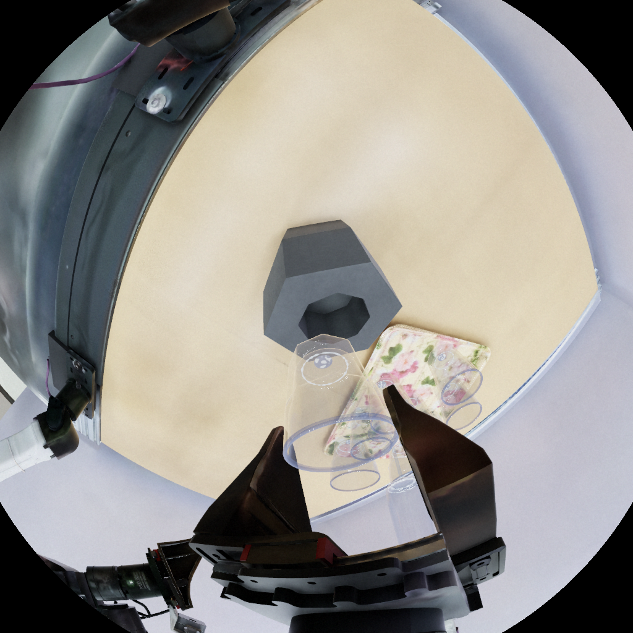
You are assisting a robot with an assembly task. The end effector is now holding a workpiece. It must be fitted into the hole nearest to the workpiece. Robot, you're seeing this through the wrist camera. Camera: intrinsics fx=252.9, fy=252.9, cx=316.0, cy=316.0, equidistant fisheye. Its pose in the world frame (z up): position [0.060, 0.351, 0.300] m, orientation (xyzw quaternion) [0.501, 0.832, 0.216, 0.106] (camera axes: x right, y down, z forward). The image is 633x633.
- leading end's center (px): (322, 359)
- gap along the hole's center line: 32 mm

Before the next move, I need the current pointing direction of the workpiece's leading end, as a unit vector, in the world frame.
[-0.04, -0.13, -0.99]

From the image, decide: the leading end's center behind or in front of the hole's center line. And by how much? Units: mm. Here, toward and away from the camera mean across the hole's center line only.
2 mm behind
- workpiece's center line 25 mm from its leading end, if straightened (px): (329, 390)

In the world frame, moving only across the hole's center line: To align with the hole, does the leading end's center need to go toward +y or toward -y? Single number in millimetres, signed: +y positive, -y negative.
11
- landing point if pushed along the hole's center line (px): (315, 327)
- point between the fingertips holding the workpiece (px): (342, 428)
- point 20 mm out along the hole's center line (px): (340, 340)
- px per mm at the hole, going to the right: 1.3

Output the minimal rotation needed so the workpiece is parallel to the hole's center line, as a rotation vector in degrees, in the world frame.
[-7, 10, -1]

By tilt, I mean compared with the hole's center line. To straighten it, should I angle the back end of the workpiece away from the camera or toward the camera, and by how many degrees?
Away from the camera, 12 degrees

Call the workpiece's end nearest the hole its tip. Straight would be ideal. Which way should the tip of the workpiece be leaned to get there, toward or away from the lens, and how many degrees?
Toward the lens, 12°
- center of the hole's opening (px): (335, 320)
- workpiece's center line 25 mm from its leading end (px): (328, 385)
